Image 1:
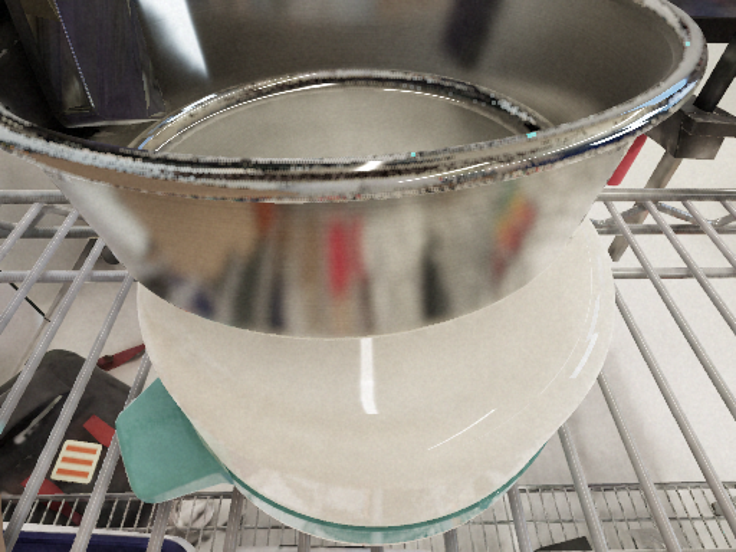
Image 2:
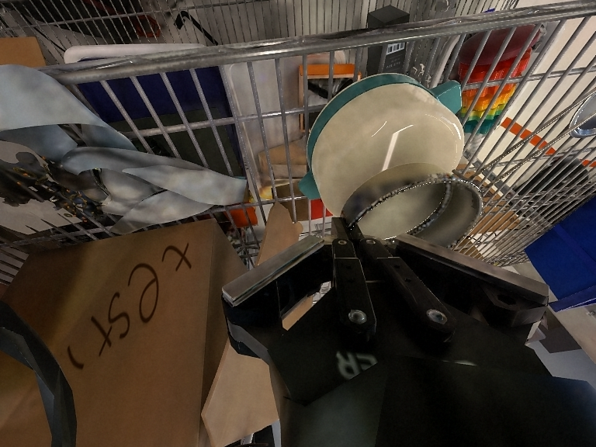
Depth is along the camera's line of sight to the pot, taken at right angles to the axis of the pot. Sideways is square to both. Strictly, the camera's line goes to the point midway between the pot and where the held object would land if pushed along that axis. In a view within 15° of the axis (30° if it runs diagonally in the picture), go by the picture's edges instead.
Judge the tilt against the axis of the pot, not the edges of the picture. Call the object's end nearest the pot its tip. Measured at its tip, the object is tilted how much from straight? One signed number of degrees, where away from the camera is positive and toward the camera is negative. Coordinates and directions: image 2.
+5°
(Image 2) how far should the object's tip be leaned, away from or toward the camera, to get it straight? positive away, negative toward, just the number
-5°
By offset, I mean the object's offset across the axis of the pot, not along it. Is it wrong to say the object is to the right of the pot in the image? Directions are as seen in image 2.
Yes
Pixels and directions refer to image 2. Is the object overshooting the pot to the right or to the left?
left
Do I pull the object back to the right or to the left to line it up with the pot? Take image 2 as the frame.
right
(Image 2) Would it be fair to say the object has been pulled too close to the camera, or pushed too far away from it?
pushed
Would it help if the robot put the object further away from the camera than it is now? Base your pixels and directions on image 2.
No
